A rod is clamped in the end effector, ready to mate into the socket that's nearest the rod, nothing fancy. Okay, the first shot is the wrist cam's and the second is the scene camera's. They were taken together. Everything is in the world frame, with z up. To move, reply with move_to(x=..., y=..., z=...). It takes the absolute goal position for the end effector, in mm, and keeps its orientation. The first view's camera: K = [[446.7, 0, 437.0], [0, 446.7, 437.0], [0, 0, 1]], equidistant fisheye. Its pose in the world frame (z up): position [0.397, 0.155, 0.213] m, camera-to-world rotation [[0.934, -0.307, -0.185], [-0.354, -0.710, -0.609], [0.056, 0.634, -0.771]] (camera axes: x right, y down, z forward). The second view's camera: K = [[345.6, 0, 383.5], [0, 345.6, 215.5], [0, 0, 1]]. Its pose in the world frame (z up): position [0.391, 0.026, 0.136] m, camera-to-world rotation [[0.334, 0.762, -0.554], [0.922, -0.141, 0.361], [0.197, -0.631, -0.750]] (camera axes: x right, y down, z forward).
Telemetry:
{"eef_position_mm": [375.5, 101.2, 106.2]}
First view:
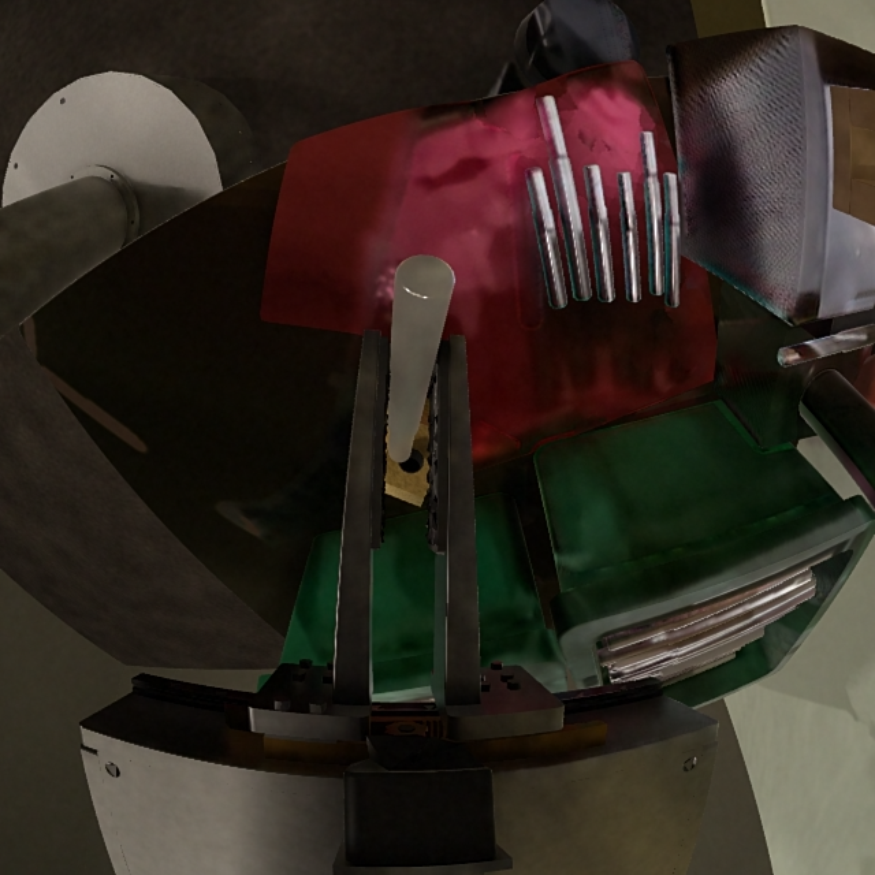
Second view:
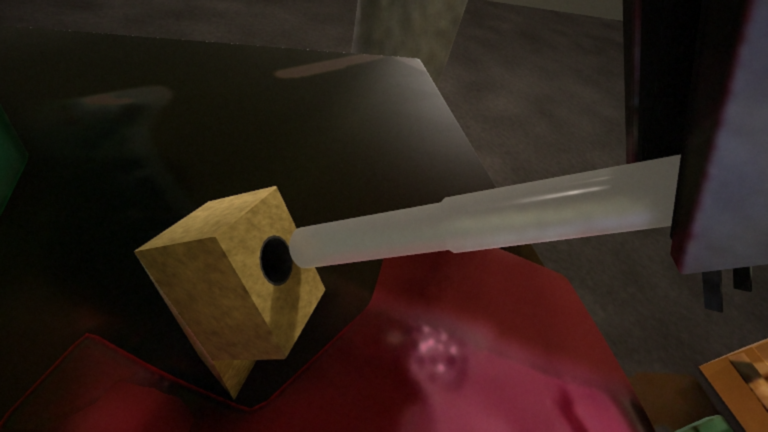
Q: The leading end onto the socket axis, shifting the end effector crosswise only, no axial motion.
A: move_to(x=379.5, y=97.3, z=108.9)
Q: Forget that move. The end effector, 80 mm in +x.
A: move_to(x=455.5, y=101.2, z=106.2)
